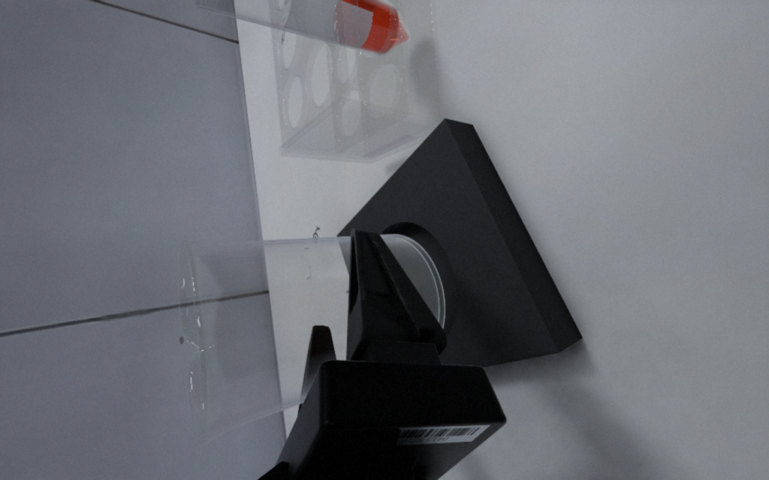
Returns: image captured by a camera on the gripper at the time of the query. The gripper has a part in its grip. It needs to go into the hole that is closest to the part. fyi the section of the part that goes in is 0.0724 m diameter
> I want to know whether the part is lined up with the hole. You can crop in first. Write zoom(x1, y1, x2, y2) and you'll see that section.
zoom(120, 40, 560, 480)
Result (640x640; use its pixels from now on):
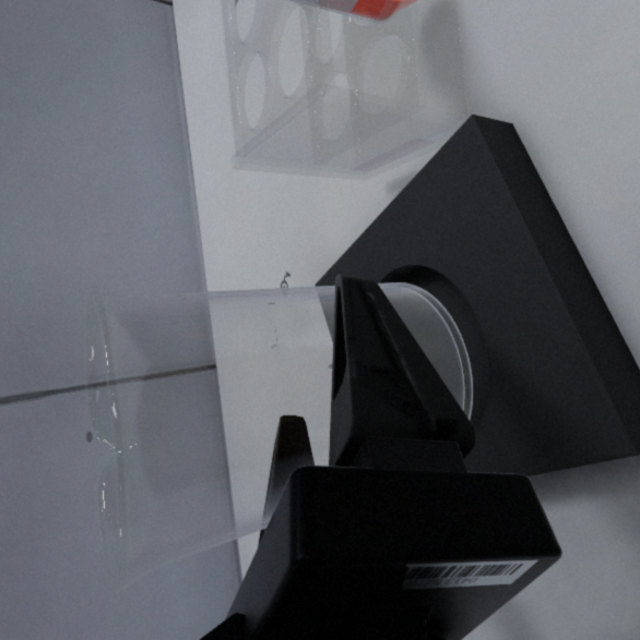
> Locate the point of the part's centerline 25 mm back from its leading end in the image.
[357, 382]
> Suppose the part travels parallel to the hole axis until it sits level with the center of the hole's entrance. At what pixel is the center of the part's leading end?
[425, 368]
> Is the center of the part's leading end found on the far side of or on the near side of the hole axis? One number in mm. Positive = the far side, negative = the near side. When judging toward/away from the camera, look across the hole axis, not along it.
-4
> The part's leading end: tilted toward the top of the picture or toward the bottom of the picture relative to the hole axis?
Down
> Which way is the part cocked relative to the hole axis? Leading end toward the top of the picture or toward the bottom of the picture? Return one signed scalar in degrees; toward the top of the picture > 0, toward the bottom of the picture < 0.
-2
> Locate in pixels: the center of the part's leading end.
[410, 372]
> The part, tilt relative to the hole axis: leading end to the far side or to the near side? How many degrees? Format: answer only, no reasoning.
1° to the near side
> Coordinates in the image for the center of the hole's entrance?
[416, 358]
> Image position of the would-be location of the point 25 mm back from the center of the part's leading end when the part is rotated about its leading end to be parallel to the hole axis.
[358, 384]
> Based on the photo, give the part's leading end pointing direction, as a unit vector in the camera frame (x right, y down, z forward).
[0.80, -0.05, 0.59]
